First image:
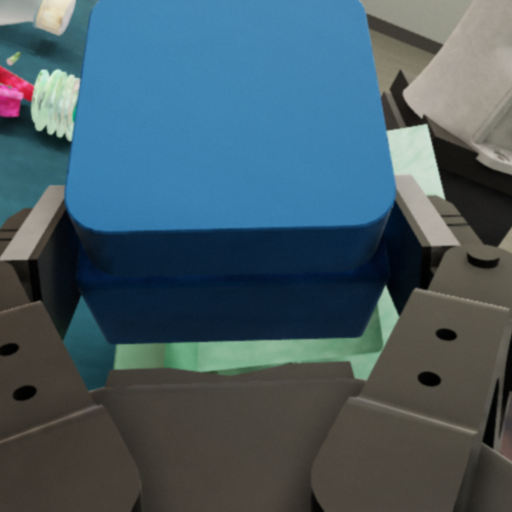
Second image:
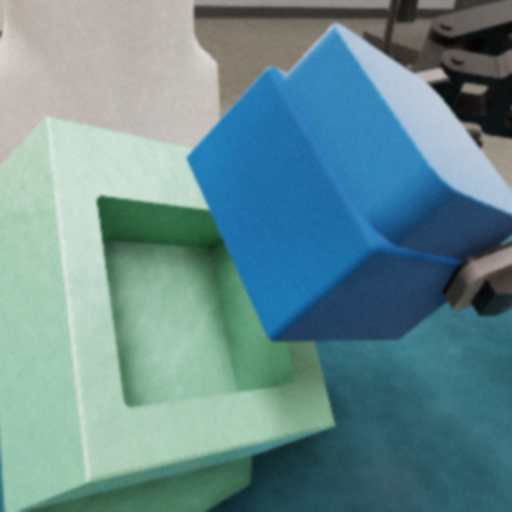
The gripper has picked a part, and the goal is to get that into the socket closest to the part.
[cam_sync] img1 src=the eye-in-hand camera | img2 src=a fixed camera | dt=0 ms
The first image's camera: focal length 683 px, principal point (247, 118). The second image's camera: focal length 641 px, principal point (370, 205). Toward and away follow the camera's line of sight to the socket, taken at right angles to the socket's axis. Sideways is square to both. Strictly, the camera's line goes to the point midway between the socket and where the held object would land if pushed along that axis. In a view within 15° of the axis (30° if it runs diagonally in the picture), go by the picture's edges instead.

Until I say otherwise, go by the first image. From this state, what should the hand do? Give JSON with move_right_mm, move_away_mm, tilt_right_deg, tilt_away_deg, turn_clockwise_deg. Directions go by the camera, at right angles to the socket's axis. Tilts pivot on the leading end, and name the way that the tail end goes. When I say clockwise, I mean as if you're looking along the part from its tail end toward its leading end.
{"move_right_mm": 3.6, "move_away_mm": 7.7, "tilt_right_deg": -11, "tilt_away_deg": 11, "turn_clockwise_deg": 0}
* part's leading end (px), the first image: (233, 223)
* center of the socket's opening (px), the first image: (267, 262)
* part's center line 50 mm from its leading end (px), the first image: (230, 120)
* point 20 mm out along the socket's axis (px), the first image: (251, 231)
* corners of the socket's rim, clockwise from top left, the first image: (175, 193), (357, 163), (384, 351), (163, 376)
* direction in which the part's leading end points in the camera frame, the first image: [0.00, 0.57, 0.82]
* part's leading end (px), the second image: (298, 253)
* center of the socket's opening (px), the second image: (202, 295)
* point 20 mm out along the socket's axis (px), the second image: (239, 273)
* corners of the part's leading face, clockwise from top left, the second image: (183, 154), (318, 194), (401, 340), (268, 342)
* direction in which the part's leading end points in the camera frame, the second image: [-0.70, 0.63, 0.34]
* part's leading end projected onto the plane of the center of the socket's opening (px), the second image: (222, 296)
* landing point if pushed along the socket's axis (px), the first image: (266, 286)

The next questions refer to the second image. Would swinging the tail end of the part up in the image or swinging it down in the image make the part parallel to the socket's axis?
down

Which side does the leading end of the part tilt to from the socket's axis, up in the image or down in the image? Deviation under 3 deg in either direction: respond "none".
down

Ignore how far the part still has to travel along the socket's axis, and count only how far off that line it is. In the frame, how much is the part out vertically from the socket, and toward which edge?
4 mm, toward the bottom edge
